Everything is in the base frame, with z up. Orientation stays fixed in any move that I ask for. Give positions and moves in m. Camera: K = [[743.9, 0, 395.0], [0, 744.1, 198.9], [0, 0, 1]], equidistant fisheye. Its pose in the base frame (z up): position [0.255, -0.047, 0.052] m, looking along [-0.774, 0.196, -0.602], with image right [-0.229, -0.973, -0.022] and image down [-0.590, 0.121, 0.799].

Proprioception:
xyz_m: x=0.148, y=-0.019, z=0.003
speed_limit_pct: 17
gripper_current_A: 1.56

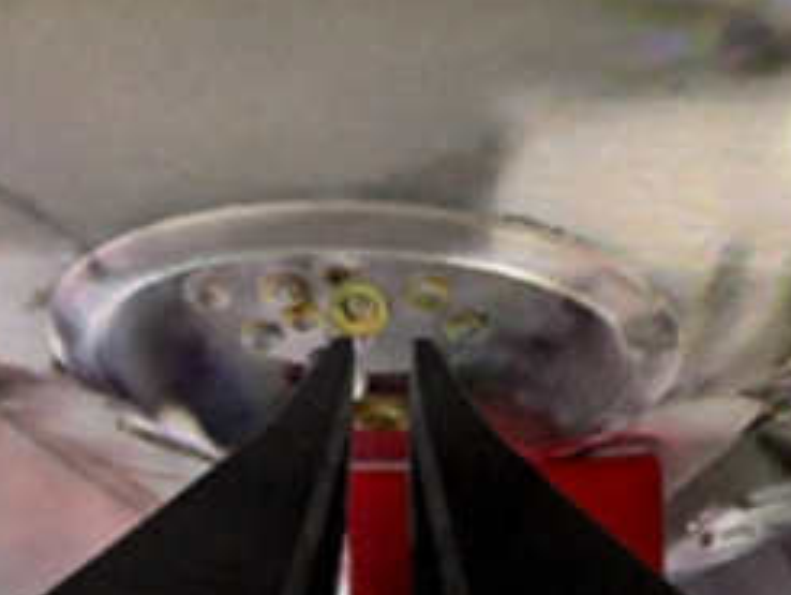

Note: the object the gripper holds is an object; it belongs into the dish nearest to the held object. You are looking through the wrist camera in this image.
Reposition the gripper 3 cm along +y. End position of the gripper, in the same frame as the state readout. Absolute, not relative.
x=0.148, y=0.011, z=0.003
